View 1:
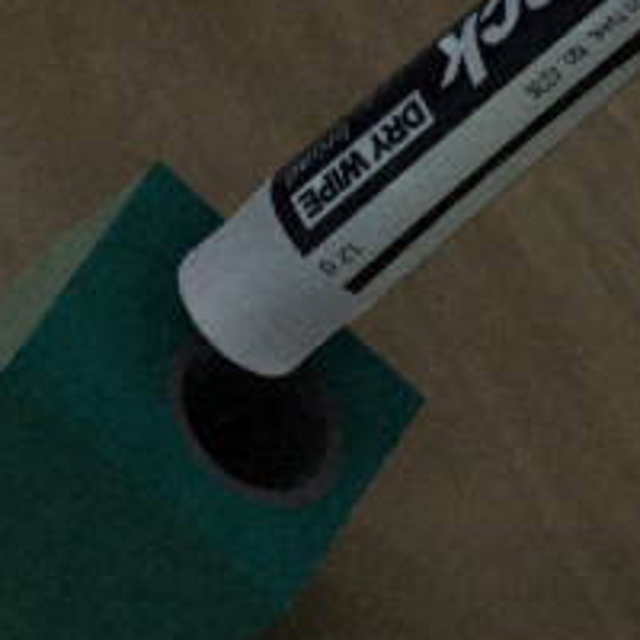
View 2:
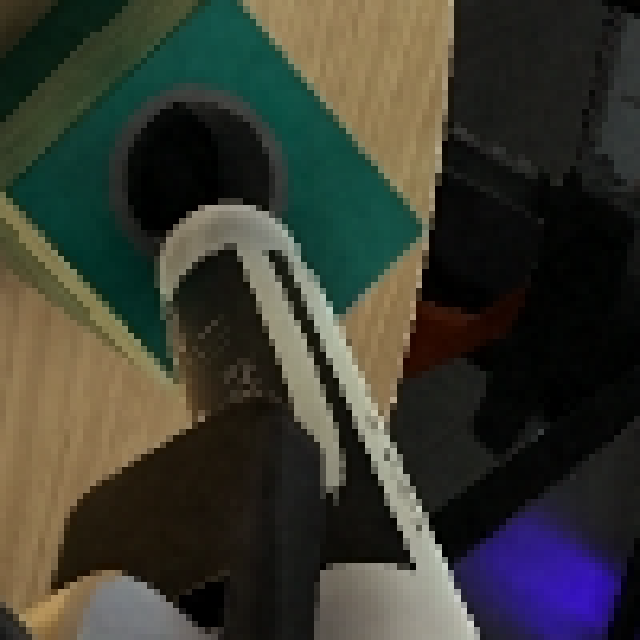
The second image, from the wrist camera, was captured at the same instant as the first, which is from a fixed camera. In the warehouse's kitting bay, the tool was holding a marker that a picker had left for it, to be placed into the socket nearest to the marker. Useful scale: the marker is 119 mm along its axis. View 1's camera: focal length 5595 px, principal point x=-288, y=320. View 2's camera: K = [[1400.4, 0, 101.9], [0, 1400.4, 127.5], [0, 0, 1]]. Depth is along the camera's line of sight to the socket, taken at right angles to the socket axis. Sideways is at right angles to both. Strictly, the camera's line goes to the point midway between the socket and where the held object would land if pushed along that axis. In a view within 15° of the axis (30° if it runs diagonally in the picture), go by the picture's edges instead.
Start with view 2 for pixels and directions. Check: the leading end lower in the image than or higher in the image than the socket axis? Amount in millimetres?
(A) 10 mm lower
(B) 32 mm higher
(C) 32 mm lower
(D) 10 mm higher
A

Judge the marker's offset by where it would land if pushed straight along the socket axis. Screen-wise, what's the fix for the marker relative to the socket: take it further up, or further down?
Take it further up on the screen.

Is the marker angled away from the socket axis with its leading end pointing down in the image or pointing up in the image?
up

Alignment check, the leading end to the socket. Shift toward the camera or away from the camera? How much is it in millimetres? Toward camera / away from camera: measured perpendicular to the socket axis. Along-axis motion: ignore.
toward, 6 mm

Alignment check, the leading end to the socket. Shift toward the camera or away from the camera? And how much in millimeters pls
toward, 6 mm

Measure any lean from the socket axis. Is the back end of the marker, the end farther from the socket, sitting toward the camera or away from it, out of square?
Toward the camera
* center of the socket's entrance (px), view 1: x=255, y=415
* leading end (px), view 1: x=236, y=314
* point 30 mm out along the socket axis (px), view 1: x=388, y=317
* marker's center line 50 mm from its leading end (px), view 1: x=516, y=73
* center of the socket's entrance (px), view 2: x=201, y=177
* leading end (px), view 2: x=230, y=269
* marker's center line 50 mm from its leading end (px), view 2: x=293, y=458
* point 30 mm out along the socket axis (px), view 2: x=295, y=205
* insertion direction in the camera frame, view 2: [-0.27, -0.06, 0.96]
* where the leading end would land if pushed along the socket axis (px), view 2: x=217, y=263
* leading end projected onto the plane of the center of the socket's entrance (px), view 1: x=216, y=330
